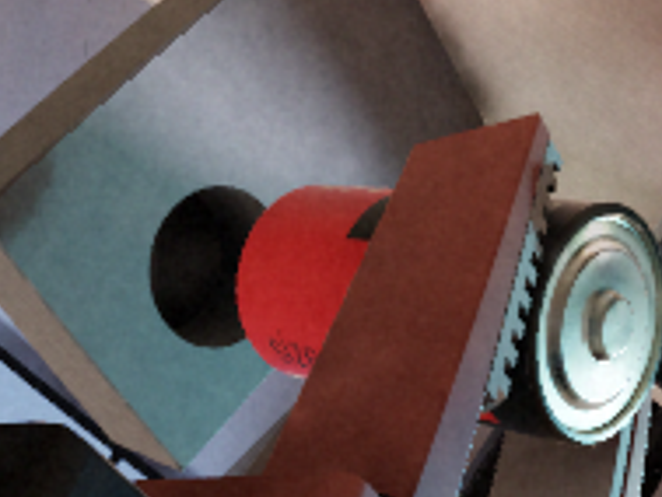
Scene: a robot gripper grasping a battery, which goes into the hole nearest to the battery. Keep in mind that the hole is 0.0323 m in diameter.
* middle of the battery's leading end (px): (312,281)
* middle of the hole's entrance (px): (219,267)
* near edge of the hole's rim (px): (150,256)
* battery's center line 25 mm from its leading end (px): (423,298)
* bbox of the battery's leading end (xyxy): [234, 184, 382, 375]
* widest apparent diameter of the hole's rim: 164 px
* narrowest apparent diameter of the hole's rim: 134 px
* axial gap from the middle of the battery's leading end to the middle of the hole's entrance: 40 mm
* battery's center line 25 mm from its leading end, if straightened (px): (420,296)
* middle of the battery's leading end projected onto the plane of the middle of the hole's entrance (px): (180,261)

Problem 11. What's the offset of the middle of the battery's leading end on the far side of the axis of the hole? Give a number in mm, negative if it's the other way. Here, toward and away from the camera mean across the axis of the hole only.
-9

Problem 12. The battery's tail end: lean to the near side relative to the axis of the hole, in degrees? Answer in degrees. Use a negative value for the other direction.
-1
